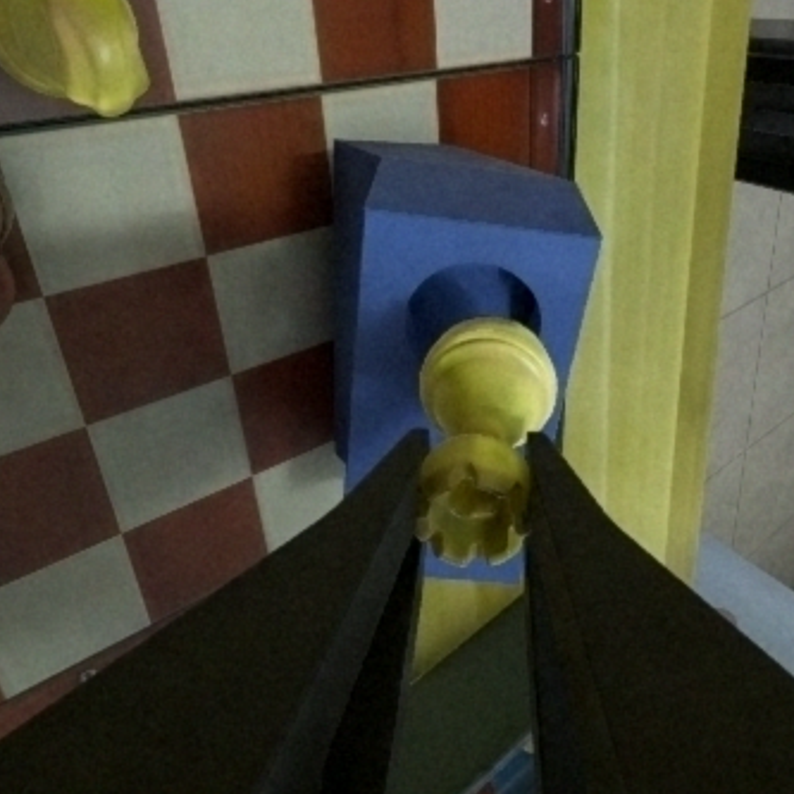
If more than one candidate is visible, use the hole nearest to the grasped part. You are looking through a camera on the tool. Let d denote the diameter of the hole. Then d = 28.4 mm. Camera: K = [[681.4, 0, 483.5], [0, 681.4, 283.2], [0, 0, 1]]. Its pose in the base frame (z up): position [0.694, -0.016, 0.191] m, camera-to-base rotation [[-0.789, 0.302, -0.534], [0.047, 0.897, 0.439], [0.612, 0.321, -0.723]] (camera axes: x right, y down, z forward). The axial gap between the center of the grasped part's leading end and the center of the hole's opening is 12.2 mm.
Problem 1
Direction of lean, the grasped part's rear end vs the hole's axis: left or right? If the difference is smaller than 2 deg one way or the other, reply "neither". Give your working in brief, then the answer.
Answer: Leading end at [490, 369]
30 mm back along its center line: [477, 467]
If it were straight, that would be at [497, 479]
The difference has a component of 19.5 px left
At about 6.54 px/mm, that's 19.5 / 6.54 = 3.0 mm
Its rear end leans asin(3.0 / 30) = 6° that way, so its leading end points right
Answer: Left

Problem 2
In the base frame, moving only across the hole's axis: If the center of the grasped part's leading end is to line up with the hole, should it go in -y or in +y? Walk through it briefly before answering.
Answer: Move right ≈ -3.0 mm, along [-0.81, 0.00, 0.59]
Move away from the camera ≈ -3.0 mm, along [-0.01, 1.00, -0.01]
y: -3.0 × 0.0 + -3.0 × 1.0 = -3.0 mm
Answer: -y

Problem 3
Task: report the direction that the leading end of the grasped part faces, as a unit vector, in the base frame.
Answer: [-0.66, 0.06, -0.75]

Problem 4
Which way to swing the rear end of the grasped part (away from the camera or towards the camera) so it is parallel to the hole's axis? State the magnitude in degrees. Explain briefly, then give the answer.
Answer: If it were straight, the grasped part would be seen about 34° from end-on
It's seen about 30° from end-on
Its rear end leans 34 - 30 = 4° towards the camera, so its leading end points away from the camera
Answer: 4 deg away

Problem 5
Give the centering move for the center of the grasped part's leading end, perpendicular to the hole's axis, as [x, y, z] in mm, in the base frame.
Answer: [2.4, -3.0, -1.7]

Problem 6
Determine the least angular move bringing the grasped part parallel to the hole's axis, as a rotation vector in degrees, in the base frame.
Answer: [-4, -6, 3]

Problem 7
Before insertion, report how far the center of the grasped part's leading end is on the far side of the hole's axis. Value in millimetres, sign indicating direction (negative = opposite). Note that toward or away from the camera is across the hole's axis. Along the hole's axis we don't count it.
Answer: 3.0

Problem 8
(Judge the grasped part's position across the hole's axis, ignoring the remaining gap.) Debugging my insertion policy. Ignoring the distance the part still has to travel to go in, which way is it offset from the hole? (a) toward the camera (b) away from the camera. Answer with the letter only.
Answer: b
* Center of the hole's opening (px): [472, 324]
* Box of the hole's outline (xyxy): [403, 262, 540, 381]
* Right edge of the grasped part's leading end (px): [551, 369]
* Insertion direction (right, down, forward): [-0.03, -0.45, 0.89]
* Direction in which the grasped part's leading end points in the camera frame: [0.07, -0.38, 0.92]
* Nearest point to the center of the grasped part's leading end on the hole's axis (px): [473, 357]
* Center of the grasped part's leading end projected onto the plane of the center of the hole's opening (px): [487, 336]
